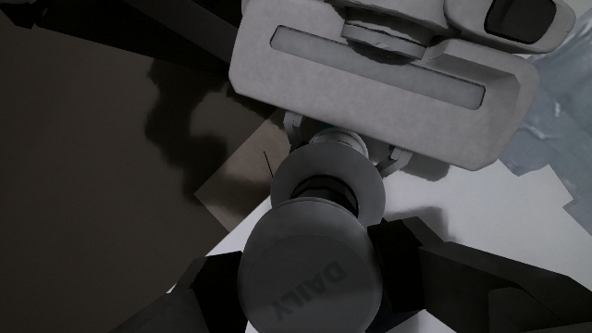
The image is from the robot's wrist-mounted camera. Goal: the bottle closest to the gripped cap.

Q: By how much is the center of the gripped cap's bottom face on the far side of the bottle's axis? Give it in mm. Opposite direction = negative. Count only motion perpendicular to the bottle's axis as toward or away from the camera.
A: -3.2
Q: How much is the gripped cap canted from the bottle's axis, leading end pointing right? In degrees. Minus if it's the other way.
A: -8
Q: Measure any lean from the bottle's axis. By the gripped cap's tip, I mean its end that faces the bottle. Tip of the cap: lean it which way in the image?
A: Right
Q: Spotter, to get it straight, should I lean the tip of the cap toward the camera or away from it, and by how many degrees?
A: Toward the camera, 4°
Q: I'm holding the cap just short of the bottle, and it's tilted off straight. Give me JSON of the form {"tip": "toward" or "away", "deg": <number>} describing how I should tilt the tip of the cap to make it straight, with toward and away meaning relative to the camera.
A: {"tip": "toward", "deg": 4}
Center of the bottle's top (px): (319, 221)
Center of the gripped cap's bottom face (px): (308, 255)
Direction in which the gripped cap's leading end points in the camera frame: [0.04, -0.17, 0.98]
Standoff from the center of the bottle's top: 33.8 mm
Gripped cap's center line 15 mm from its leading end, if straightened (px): (300, 286)
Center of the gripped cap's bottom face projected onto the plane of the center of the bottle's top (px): (319, 215)
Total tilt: 9°
